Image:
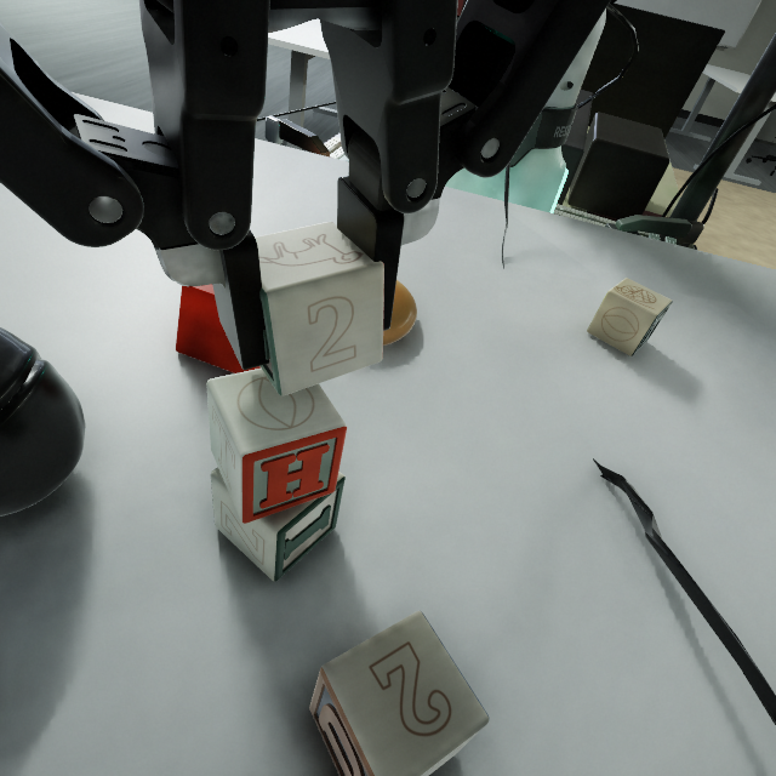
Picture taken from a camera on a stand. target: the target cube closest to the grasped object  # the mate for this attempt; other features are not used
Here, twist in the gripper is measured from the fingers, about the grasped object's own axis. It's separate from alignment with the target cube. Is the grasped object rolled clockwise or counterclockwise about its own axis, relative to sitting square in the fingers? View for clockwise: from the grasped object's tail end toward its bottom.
Counterclockwise

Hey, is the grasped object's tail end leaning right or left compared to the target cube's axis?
Left

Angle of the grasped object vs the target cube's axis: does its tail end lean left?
Yes

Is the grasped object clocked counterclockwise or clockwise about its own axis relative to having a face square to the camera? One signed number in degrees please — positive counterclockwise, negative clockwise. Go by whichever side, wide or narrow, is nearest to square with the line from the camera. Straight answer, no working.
22

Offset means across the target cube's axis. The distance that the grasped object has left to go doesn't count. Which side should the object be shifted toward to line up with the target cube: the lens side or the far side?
the lens side

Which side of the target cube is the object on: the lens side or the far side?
the far side

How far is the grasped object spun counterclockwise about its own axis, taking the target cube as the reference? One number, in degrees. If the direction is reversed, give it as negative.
1
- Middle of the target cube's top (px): (276, 401)
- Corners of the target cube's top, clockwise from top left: (204, 377), (303, 357), (349, 426), (241, 457)
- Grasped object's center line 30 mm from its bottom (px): (302, 253)
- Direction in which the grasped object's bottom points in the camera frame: [-0.02, 0.76, 0.65]
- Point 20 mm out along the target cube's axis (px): (279, 344)
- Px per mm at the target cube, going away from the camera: 2.5
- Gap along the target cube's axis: 8.9 mm
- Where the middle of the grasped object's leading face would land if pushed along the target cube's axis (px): (308, 374)
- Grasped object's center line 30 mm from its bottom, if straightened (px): (321, 256)
